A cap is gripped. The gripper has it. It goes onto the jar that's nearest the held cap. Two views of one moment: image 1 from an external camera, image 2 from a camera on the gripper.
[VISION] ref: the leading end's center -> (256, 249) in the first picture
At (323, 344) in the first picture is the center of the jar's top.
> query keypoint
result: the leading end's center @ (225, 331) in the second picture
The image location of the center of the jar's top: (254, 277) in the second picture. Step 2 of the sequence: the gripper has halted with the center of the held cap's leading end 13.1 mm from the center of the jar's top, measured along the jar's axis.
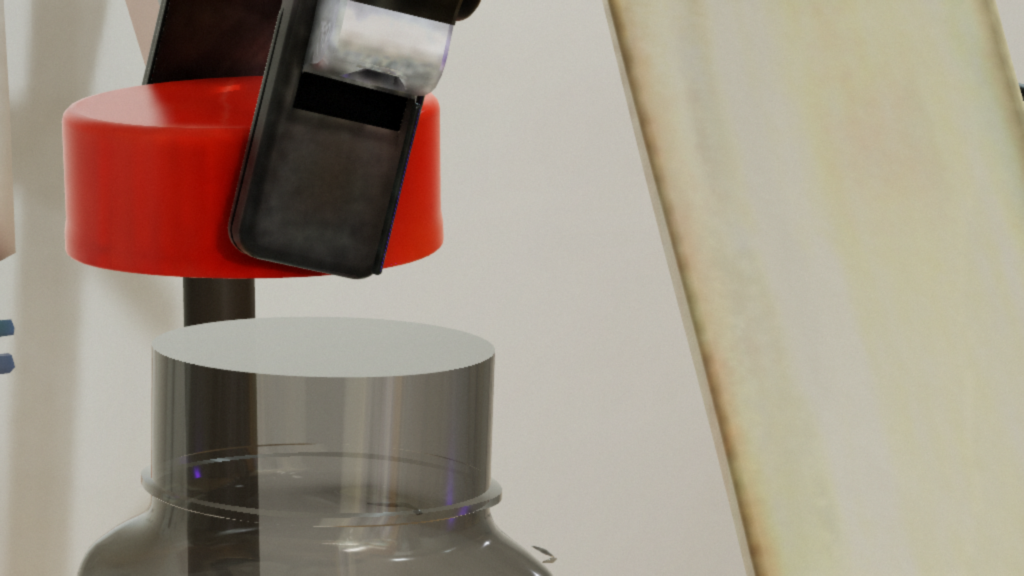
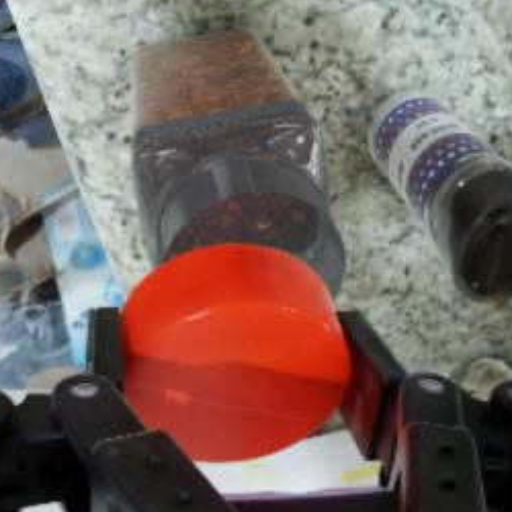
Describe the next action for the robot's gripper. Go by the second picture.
Swing the cap's back end 4 degrees to the near side, pivoting on its leading end. Shift the cap 10.5 mm right and 5.0 mm to the near side. Then slide it straight on.
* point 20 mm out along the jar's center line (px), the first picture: (325, 209)
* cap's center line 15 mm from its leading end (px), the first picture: (251, 148)
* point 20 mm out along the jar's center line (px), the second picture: (267, 324)
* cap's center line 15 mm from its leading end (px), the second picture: (233, 374)
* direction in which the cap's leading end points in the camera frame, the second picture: [-0.03, -0.56, 0.83]
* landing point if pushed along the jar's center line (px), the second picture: (219, 300)
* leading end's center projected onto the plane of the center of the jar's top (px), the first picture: (255, 337)
